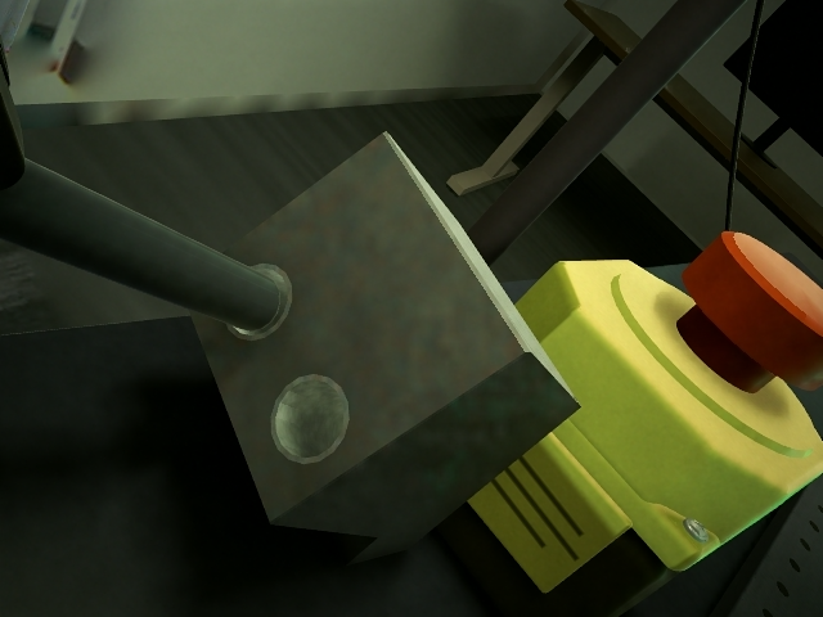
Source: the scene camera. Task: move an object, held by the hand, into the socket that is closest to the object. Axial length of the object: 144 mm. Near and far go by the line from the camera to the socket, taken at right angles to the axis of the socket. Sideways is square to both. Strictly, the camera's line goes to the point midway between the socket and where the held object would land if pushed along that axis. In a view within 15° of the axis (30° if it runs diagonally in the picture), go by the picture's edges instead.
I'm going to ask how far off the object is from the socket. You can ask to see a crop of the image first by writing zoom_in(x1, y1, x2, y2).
zoom_in(40, 140, 400, 500)
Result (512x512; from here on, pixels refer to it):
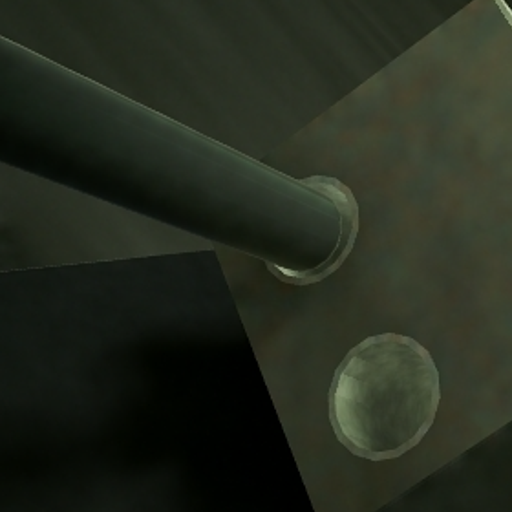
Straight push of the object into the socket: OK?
Not yet. Swing the object's rear end 5 degrees toward the top of the picture and 3 degrees to the near side, pivoting on its leading end. Move the object 7 mm to the far side. Then push it straight in.
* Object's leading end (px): (315,235)
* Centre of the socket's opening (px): (308,229)
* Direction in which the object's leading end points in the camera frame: [0.47, 0.27, 0.84]
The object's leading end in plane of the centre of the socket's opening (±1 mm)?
No
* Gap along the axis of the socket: 6 mm
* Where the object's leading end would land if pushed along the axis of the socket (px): (339,249)
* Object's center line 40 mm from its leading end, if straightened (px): (88,104)
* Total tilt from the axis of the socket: 6 degrees
